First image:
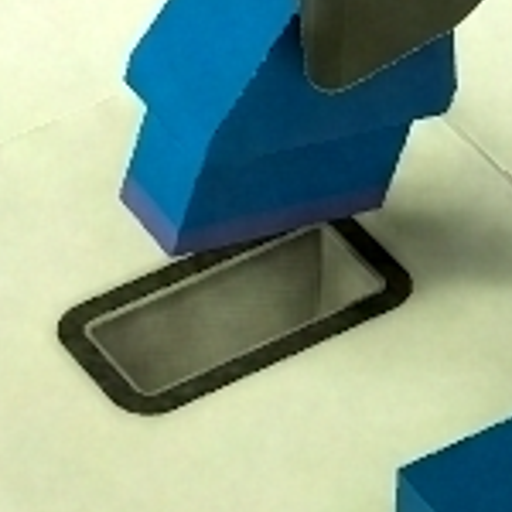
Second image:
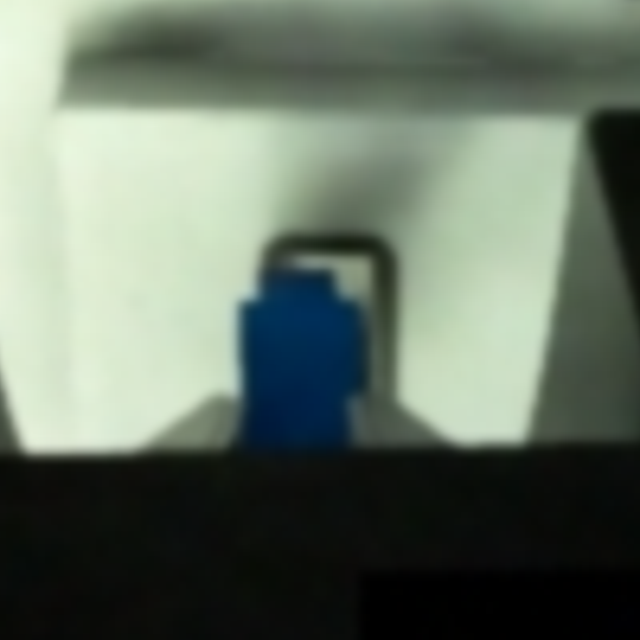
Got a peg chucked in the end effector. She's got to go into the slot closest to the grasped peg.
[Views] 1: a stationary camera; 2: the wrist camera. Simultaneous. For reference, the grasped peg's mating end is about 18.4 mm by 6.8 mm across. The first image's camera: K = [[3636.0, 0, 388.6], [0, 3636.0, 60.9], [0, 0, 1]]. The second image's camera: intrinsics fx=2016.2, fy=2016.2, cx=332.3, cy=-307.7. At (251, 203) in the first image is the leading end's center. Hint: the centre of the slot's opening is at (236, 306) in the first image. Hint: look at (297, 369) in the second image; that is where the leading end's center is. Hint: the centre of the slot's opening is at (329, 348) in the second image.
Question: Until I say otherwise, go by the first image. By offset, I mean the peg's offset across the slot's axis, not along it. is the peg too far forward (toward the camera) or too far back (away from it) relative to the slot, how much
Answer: too far back, 3.6 mm
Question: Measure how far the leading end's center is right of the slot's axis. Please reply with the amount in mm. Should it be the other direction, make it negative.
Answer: 0.9
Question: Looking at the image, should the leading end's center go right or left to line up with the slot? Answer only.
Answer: Left
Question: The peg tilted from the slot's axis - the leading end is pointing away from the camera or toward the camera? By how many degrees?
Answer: Toward, 4°
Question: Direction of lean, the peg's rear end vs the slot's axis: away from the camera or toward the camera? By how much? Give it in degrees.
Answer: Away, 4°
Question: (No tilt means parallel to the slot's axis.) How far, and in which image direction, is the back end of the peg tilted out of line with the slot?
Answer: 14° to the right
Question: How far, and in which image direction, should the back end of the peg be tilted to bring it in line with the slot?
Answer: 14° to the left
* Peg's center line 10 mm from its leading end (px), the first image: (289, 90)
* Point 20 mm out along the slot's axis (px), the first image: (240, 85)
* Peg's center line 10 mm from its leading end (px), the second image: (299, 424)
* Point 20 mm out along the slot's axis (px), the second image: (318, 509)
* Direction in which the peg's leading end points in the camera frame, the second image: [-0.03, -0.12, 0.99]
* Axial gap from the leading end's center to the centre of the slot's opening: 6.4 mm
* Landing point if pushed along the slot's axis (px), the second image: (302, 322)
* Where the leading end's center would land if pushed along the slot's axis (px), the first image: (250, 271)
